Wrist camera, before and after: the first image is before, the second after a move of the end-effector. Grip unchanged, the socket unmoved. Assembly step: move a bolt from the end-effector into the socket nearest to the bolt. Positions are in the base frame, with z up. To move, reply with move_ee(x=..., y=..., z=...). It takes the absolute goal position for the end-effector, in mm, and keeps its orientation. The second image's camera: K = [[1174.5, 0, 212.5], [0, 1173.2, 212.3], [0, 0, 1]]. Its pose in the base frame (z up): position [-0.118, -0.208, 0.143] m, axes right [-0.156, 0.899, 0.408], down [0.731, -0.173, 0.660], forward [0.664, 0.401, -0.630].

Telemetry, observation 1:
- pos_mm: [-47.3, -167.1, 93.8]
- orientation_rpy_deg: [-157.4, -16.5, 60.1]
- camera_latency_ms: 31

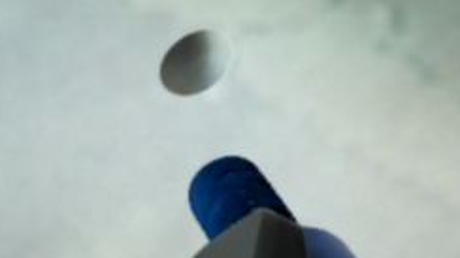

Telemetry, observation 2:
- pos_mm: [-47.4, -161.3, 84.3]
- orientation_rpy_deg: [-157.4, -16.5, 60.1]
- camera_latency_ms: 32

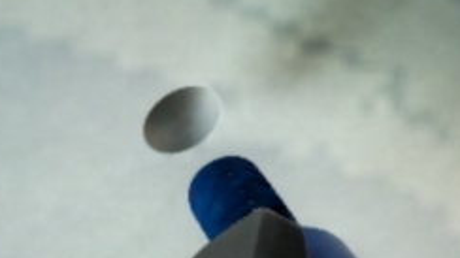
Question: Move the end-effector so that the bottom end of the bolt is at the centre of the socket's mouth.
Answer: move_ee(x=-47.8, y=-161.2, z=73.3)
